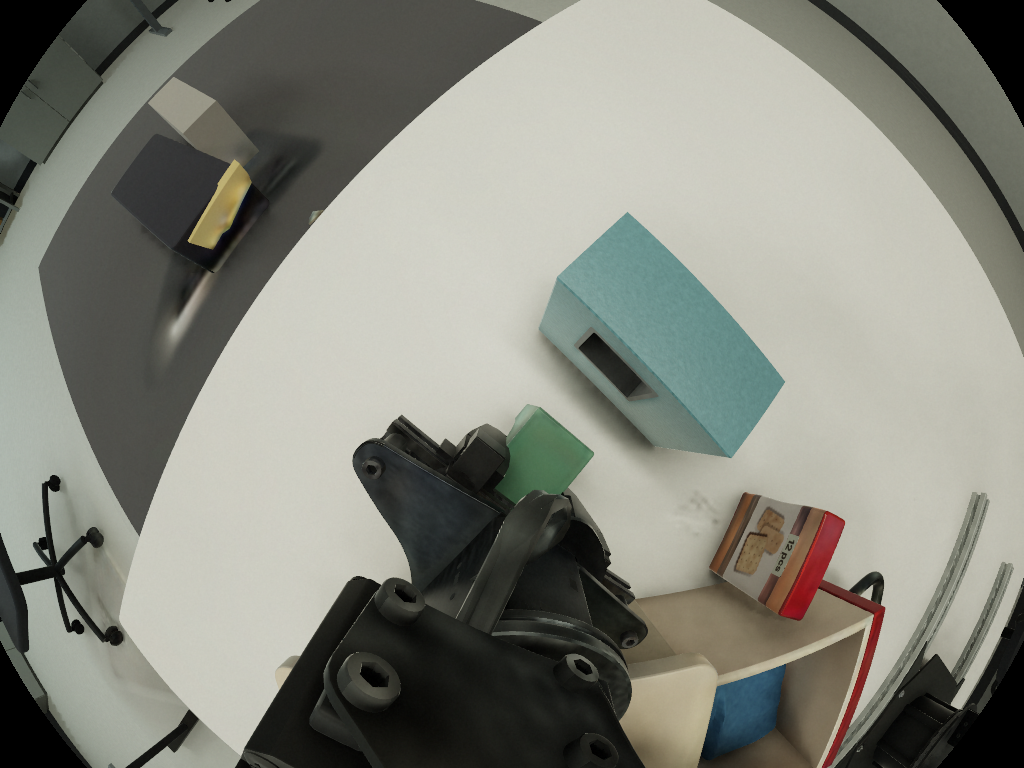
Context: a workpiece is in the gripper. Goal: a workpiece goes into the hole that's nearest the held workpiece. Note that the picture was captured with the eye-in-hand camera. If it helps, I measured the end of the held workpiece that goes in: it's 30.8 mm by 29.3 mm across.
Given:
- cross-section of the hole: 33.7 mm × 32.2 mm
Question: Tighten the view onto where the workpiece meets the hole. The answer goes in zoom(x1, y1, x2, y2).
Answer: zoom(480, 270, 750, 540)
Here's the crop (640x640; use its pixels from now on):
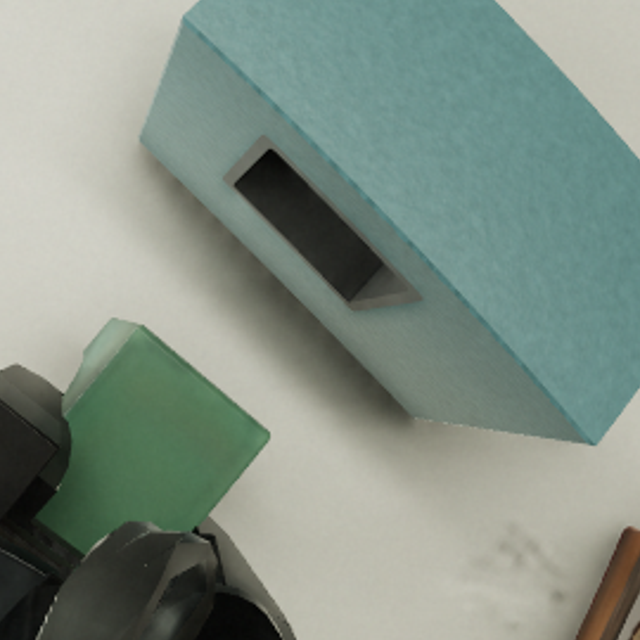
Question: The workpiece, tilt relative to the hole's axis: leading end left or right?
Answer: Left
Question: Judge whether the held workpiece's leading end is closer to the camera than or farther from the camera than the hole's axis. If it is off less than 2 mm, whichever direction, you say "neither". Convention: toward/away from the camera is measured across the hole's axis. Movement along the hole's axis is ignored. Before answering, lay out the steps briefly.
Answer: Leading end at [188, 371], hole at [314, 232]
Gap along the axis ≈ 32.5 mm
Pushed straight in, it lands at [313, 240]
Its miss has a component of 6.0 px farther from the camera
Scale that way ≈ 1.56 px/mm
Offset = 6.0 / 1.56 = 3.8 mm
Answer: Farther
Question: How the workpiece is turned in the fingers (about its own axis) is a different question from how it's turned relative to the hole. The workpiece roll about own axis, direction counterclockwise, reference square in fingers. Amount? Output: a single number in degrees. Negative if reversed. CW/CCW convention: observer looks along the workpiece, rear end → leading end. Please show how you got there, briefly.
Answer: Across its leading end, its midline runs from [125, 317] to [249, 422]
Square in the fingers, that would run from [125, 317] to [249, 422]
So it's rolled about 0°
Answer: 0
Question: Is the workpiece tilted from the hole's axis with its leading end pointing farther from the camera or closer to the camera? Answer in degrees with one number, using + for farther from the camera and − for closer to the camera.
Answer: -1
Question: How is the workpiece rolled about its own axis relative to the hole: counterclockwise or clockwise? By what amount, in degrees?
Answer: 7 degrees clockwise
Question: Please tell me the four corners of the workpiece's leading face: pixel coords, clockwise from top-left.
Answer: [111, 314], [141, 321], [276, 435], [226, 411]
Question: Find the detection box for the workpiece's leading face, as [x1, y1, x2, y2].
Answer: [111, 314, 276, 435]
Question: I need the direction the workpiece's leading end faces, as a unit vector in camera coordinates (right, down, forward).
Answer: [0.64, -0.77, 0.08]
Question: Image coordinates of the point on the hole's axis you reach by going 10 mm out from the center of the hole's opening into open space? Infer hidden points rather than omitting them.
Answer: [276, 273]
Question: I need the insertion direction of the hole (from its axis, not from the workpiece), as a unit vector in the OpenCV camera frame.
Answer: [0.71, -0.70, 0.08]
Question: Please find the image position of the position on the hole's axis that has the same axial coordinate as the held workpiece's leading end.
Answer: [186, 366]
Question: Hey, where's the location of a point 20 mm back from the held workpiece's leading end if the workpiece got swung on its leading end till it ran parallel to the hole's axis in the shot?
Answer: [107, 453]
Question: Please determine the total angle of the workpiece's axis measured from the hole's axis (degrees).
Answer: 5
